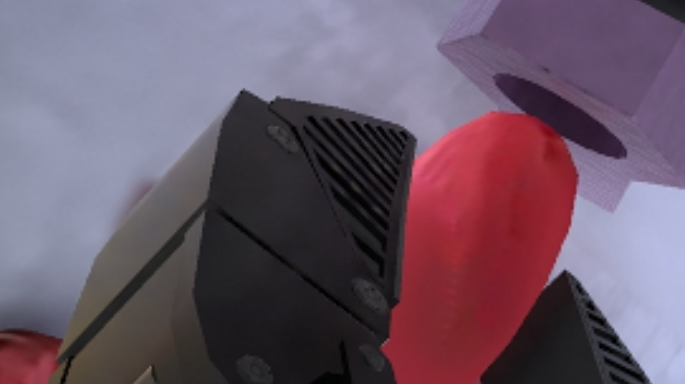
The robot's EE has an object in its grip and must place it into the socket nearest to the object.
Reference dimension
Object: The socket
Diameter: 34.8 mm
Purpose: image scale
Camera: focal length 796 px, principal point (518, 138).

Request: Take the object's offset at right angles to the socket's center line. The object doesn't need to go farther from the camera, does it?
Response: Yes, it does.
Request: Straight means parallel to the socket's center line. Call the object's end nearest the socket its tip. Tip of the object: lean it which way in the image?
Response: Left
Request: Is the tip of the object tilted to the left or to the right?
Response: The tip is tilted to the right.
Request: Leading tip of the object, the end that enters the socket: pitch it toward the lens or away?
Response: Toward the lens
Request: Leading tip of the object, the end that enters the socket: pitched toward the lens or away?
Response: Away
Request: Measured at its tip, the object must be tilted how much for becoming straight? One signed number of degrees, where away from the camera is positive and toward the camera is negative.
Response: -3°
